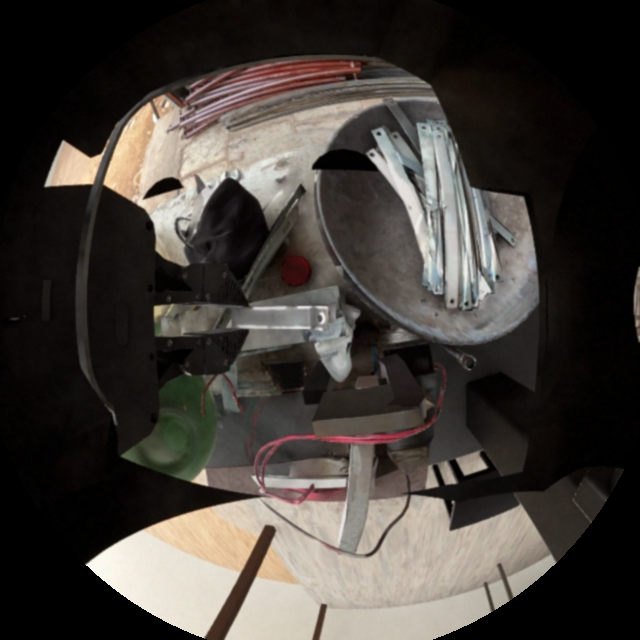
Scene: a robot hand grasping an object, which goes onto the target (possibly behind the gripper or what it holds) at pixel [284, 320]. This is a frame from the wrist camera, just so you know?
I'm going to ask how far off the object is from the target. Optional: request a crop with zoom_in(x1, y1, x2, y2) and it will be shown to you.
zoom_in(130, 200, 370, 440)
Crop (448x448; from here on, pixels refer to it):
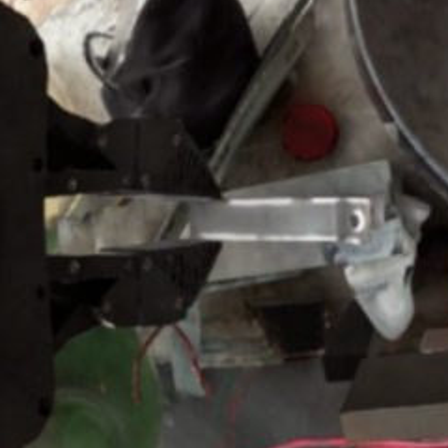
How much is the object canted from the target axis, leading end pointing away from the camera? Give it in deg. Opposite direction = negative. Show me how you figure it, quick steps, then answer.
If it were straight, the object would be seen about 17° from end-on
It's seen about 9° from end-on
Its tail end leans 17 - 9 = 8° closer to the camera, so its leading end points farther from the camera
Answer: 8
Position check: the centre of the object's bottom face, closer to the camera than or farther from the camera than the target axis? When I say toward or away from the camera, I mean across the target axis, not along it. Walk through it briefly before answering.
Leading end at [300, 211], target at [288, 225]
Gap along the axis ≈ 8.7 mm
Pushed straight on, it lands at [304, 211]
Its miss has a component of 19.1 px closer to the camera
Scale that way ≈ 1.62 px/mm
Offset = 19.1 / 1.62 = 11.8 mm
Answer: Closer
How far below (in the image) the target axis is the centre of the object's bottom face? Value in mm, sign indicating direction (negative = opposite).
-5.9
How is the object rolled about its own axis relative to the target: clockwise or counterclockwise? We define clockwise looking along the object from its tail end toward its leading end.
Clockwise
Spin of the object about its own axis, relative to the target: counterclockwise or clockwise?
Clockwise
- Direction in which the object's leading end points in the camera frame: [0.03, -0.09, 1.00]
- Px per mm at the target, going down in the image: 1.7
